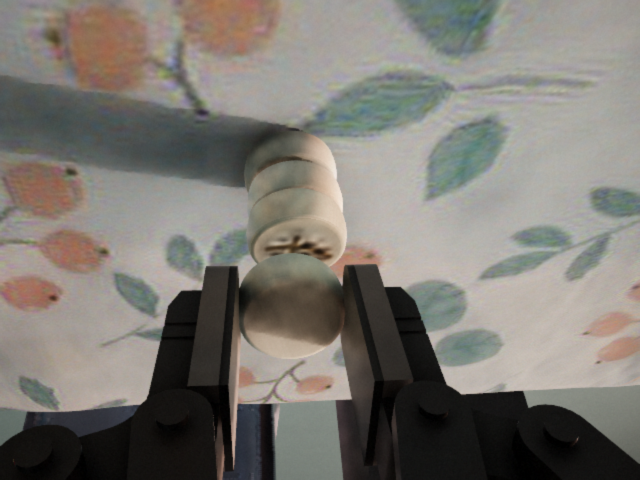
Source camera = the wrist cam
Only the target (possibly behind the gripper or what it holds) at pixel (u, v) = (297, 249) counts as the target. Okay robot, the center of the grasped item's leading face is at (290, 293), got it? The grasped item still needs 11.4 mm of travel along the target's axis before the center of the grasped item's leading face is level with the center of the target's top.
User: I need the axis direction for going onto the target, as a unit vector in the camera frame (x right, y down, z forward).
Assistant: [-0.08, -0.78, 0.63]

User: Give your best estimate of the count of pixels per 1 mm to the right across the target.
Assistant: 4.1

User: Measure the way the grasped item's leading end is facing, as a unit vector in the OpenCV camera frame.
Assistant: [-0.09, -0.53, 0.84]

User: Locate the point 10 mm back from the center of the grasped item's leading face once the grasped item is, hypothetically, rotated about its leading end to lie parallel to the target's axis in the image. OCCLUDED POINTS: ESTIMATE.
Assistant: (292, 330)

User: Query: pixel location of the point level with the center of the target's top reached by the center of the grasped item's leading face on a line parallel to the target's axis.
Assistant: (288, 255)

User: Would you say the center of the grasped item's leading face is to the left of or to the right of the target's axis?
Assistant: Left

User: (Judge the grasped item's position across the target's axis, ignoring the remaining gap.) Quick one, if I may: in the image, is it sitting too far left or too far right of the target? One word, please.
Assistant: left

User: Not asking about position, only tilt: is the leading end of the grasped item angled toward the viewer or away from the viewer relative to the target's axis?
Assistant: Away

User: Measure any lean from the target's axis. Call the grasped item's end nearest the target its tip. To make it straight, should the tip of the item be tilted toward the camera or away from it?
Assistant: The tip should be tilted 19° toward the camera.

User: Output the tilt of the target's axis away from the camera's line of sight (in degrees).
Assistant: 52°

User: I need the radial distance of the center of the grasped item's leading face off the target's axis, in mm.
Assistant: 3.1 mm
